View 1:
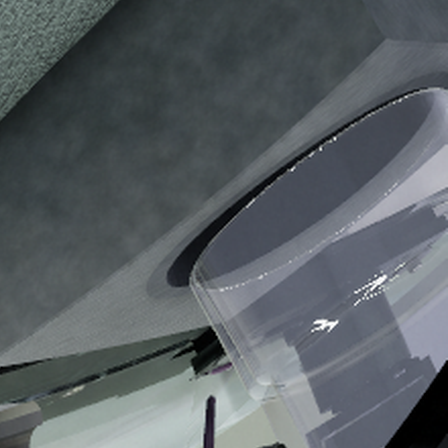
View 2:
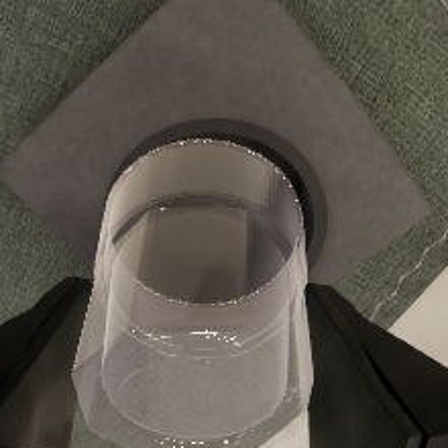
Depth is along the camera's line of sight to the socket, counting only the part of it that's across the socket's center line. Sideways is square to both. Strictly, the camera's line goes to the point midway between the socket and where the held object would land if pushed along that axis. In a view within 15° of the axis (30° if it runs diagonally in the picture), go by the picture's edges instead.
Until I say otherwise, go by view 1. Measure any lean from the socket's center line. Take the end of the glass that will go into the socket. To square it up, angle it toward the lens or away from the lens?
Toward the lens
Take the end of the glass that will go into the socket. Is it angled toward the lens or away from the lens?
Away from the lens
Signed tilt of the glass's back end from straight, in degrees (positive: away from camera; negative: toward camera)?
-3.9°
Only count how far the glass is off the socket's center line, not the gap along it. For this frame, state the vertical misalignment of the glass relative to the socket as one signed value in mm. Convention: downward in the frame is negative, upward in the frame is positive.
+5 mm
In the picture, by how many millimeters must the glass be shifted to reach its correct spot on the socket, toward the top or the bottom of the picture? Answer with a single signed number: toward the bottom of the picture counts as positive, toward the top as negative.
+5 mm
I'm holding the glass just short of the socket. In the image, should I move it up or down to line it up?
down
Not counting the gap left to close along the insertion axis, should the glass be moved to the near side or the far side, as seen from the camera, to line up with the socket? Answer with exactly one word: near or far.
near
